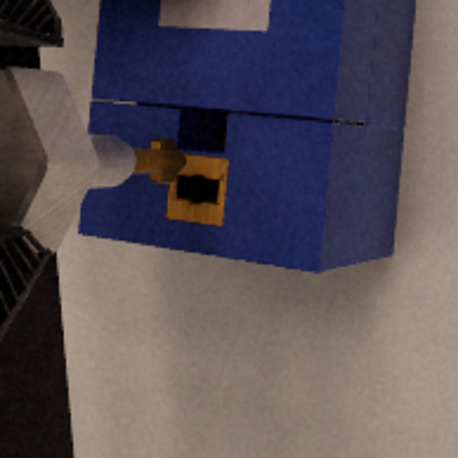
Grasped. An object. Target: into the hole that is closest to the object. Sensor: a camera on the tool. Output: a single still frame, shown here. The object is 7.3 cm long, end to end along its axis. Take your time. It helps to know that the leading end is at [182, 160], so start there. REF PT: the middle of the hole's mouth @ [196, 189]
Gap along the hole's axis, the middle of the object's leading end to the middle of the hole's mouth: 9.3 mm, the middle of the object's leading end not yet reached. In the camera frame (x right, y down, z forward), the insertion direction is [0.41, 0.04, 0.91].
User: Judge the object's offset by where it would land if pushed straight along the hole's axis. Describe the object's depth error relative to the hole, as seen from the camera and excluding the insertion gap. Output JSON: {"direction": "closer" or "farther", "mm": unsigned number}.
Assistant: {"direction": "closer", "mm": 1.6}
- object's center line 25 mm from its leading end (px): [121, 160]
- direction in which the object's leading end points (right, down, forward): [0.42, 0.03, 0.91]
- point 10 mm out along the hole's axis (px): [175, 189]
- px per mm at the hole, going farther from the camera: 3.2
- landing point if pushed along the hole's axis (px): [201, 161]
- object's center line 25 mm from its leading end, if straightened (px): [122, 159]
